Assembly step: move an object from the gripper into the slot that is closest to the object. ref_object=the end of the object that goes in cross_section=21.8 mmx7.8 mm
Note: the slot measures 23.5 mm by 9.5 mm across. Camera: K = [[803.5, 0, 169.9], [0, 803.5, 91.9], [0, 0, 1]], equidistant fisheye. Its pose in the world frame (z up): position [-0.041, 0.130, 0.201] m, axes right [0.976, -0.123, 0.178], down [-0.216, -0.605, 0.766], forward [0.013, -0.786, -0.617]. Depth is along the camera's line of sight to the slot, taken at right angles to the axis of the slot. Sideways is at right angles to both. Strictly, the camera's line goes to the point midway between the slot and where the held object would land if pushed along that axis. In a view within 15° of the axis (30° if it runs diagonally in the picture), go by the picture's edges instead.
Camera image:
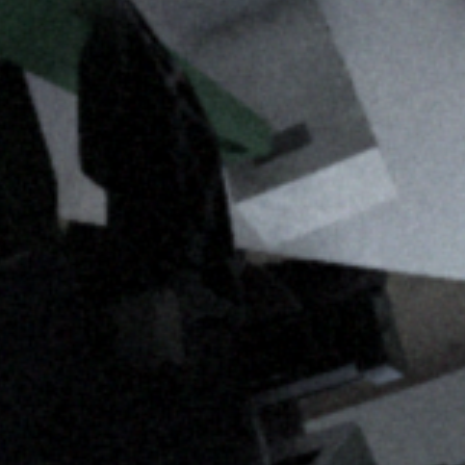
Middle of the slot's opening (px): (276, 145)
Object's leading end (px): (252, 147)
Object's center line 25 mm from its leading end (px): (217, 127)
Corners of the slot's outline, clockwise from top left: (241, 147), (305, 120), (313, 143), (248, 170)
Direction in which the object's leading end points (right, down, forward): [0.49, 0.29, 0.82]
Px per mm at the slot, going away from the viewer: 2.5
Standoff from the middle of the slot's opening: 10.3 mm
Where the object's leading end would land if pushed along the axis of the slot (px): (262, 161)
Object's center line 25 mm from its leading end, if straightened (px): (224, 108)

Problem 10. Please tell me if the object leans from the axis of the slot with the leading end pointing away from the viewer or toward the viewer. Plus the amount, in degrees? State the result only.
9° away

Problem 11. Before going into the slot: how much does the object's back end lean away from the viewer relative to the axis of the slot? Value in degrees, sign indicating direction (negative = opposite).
-9

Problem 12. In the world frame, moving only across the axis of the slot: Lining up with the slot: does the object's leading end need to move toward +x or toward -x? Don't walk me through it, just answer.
+x

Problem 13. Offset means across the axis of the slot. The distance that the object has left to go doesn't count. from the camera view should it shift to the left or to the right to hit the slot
to the right

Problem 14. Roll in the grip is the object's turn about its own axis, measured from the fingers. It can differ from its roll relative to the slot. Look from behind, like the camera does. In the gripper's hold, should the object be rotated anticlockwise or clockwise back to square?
It should be rotated anticlockwise by 15 degrees.

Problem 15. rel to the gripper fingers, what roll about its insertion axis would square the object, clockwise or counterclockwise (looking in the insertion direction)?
counterclockwise

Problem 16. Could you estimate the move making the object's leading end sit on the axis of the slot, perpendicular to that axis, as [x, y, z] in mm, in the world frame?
[6.1, 1.9, -3.7]

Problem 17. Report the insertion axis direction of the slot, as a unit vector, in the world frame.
[0.30, -0.95, 0.00]

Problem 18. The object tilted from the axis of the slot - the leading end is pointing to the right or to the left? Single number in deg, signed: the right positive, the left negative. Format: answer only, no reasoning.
11

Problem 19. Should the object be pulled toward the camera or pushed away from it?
pushed

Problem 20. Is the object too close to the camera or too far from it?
Too close

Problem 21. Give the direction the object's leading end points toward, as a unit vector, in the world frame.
[0.43, -0.88, -0.19]

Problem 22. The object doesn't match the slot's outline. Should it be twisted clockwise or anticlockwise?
anticlockwise

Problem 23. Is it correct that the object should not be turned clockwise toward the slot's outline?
Yes
